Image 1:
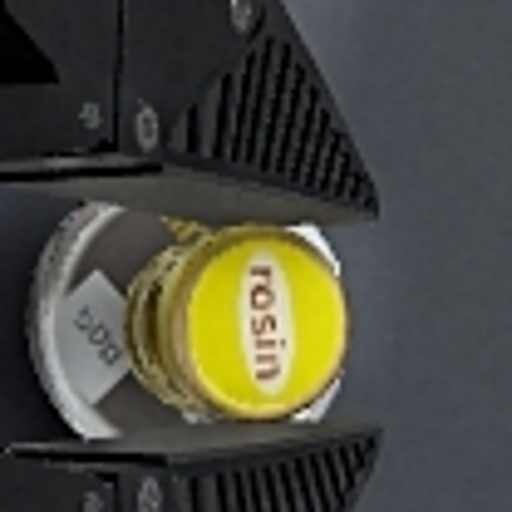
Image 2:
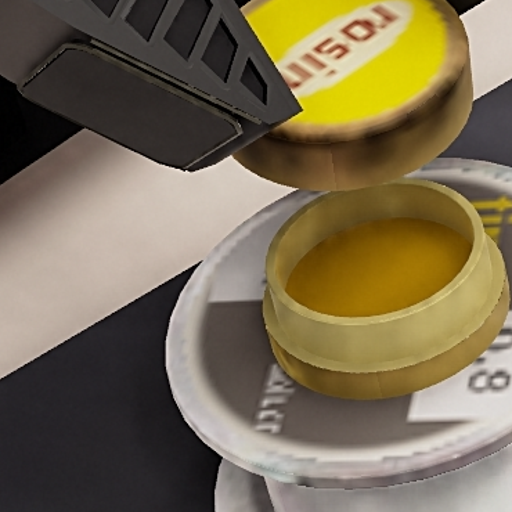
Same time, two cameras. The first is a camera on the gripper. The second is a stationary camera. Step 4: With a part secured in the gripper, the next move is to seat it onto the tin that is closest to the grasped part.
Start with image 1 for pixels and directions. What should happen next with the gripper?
Swing the part's back end 6° left, pivoting on its leading end. Shift the part 0.1 cm down in the image. Then guide it straight on.
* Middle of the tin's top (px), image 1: (216, 327)
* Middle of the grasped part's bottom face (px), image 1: (247, 323)
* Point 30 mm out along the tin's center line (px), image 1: (261, 328)
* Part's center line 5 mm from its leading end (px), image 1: (258, 323)
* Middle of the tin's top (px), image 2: (373, 248)
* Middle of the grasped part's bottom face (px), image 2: (343, 101)
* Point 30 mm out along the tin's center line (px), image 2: (326, 49)
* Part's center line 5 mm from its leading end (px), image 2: (338, 68)
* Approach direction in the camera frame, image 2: [0.21, 0.72, 0.66]
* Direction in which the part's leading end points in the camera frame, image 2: [0.13, 0.68, 0.73]
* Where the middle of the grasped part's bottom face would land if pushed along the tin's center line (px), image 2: (377, 244)
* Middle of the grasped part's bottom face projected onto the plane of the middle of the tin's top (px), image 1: (215, 322)
